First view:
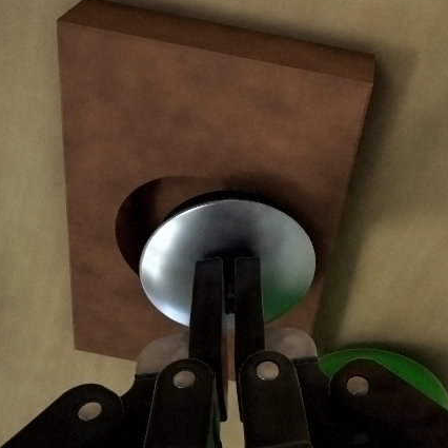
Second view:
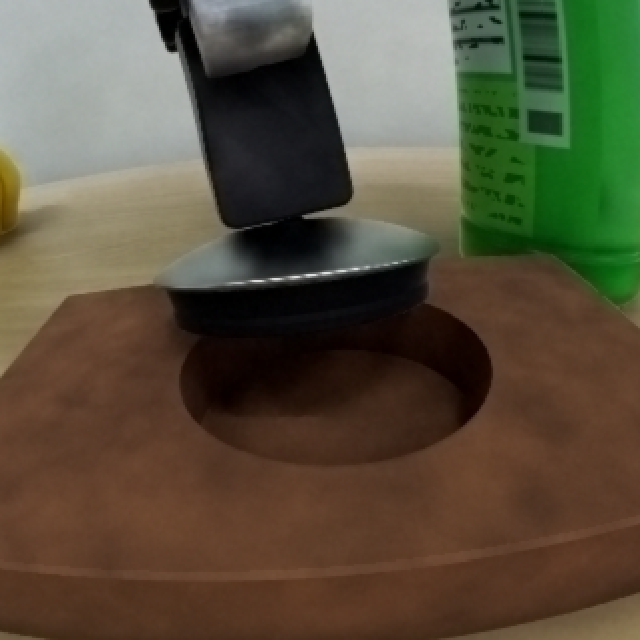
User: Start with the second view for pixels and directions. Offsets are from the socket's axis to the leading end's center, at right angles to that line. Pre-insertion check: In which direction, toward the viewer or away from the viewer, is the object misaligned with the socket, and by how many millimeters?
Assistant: Away from the viewer, 10.7 mm

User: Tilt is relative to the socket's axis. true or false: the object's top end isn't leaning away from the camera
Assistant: false

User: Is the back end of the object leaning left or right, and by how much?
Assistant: Left, 2°

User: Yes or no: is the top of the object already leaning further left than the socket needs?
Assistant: yes

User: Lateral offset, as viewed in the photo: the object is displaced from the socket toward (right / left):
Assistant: Left

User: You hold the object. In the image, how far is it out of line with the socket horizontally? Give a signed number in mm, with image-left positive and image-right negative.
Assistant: +5.1 mm

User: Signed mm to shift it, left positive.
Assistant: -5.1 mm
